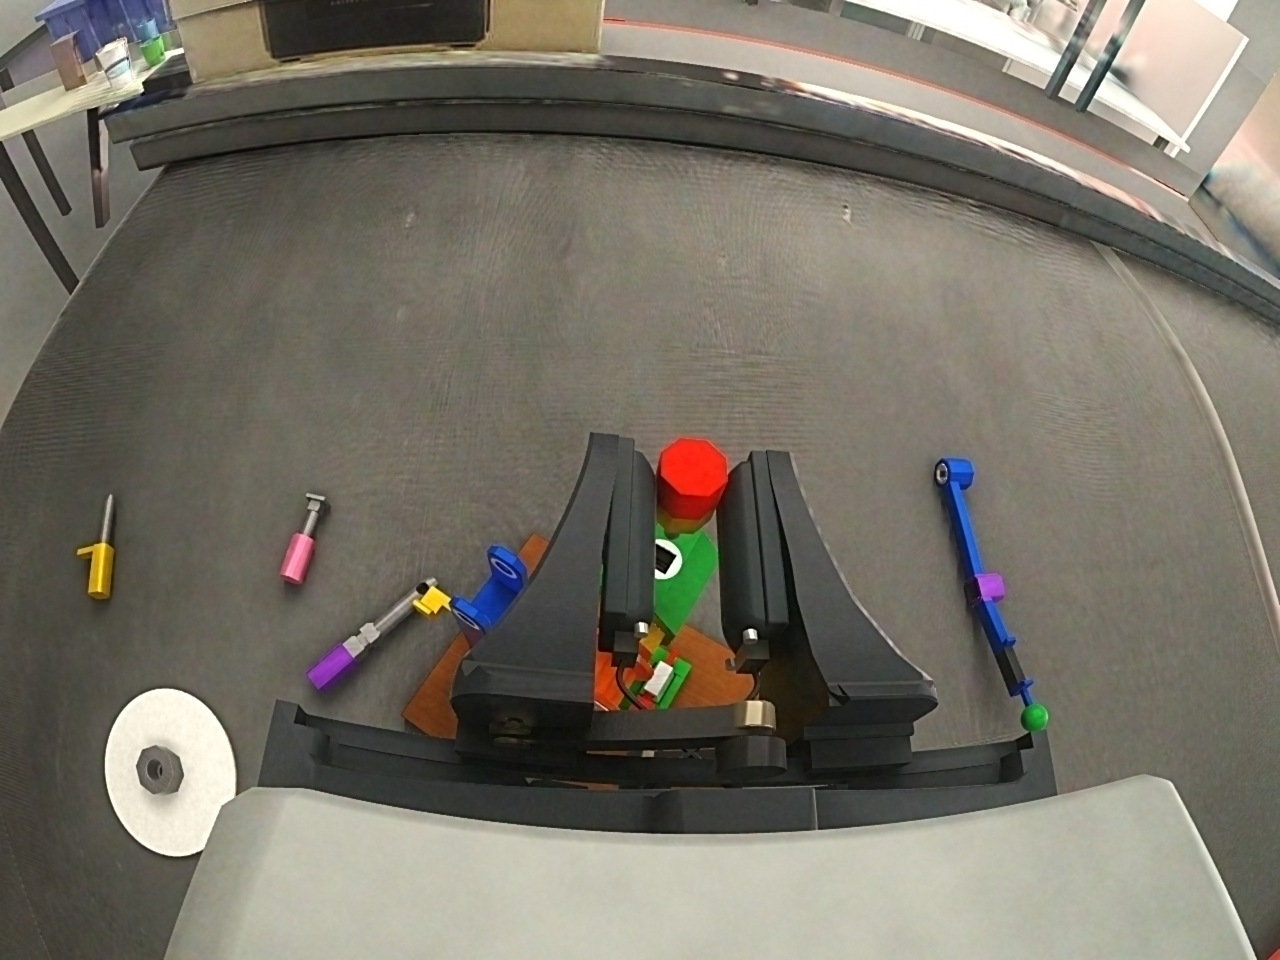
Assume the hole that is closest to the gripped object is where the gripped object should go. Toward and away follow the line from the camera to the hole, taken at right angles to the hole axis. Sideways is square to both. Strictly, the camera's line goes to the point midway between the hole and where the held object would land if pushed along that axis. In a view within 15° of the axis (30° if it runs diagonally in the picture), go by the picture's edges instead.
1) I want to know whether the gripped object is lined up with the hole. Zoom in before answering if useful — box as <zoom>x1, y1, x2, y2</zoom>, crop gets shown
<zoom>600, 460, 720, 580</zoom>
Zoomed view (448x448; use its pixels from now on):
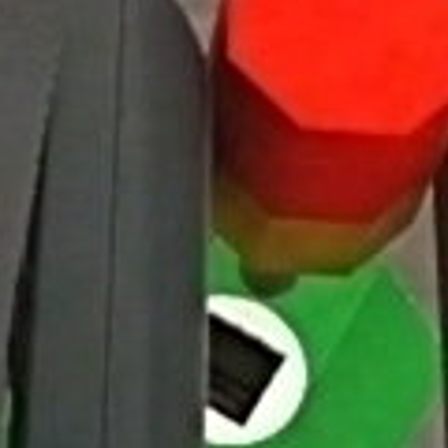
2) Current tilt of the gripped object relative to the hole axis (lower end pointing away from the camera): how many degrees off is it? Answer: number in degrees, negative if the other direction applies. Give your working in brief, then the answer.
Lower end at [265, 278]
30 mm back along its center line: [333, 79]
If it were straight, that would be at [342, 91]
The difference has a component of 8.4 px away from the camera
At about 12.98 px/mm, that's 8.4 / 12.98 = 0.6 mm
Its tail end leans asin(0.6 / 30) = 1° that way, so its lower end points toward the camera
=> -1
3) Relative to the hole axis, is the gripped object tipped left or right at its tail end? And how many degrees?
2° left
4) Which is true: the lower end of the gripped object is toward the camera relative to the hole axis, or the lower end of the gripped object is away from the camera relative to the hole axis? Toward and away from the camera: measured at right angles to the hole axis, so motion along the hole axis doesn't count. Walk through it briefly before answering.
Lower end at [265, 278], hole at [227, 369]
Gap along the axis ≈ 12.5 mm
Pushed straight in, it lands at [239, 341]
Its miss has a component of 30.9 px away from the camera
Scale that way ≈ 11.16 px/mm
Offset = 30.9 / 11.16 = 2.8 mm
=> away
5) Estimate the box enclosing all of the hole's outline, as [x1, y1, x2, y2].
[171, 317, 281, 422]
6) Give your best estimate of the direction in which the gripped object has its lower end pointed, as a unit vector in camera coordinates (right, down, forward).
[-0.11, 0.51, 0.85]
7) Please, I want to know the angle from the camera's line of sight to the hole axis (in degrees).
24
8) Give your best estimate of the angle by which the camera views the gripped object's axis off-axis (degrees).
28
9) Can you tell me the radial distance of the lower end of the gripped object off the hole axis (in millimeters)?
2.8
